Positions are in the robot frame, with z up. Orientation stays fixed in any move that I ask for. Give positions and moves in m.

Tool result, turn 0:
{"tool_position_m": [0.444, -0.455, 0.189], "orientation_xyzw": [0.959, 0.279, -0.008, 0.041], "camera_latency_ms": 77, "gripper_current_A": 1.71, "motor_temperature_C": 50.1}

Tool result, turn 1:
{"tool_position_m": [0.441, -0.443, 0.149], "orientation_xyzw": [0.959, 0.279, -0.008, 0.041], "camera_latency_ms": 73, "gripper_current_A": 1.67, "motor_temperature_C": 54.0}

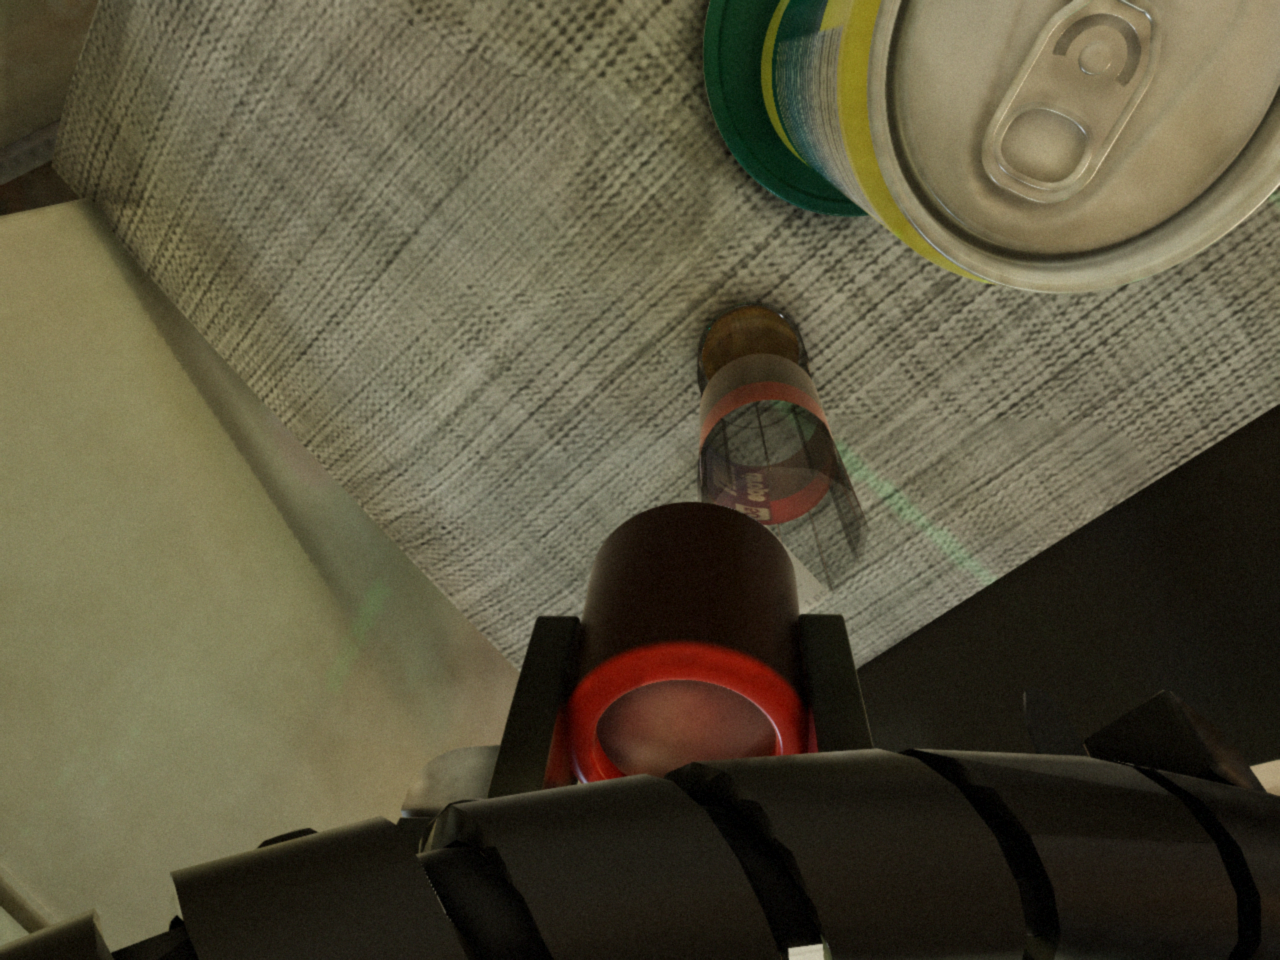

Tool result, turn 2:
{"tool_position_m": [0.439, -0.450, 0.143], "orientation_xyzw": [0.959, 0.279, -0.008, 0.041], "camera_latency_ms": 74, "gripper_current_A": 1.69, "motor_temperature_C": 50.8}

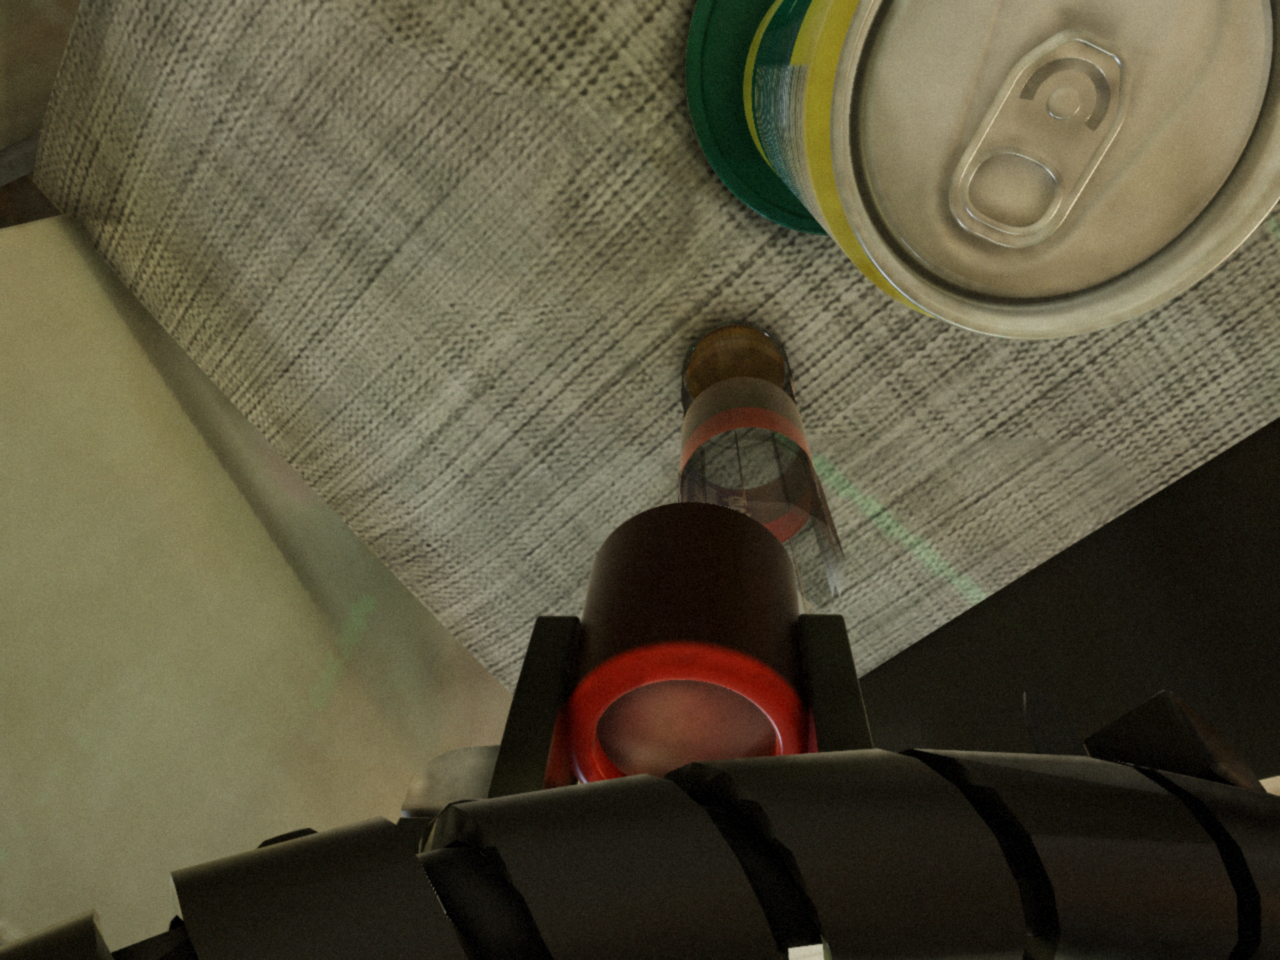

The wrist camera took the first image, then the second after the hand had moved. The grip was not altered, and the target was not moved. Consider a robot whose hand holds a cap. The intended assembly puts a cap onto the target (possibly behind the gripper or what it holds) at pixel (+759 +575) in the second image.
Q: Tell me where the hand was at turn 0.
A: [0.444, -0.455, 0.189]
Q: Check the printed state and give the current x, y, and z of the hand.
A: [0.439, -0.450, 0.143]
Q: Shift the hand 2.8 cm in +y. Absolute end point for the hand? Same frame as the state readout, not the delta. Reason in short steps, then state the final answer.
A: Now at [0.439, -0.450, 0.143]
Move by [0.000, 0.028, 0.000]
x: 0.439 + 0.000 = 0.439
y: -0.450 + 0.028 = -0.422
z: 0.143 + 0.000 = 0.143
Final answer: [0.439, -0.422, 0.143]
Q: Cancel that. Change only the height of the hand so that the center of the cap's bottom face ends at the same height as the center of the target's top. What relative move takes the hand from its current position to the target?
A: [0.000, 0.000, -0.007]
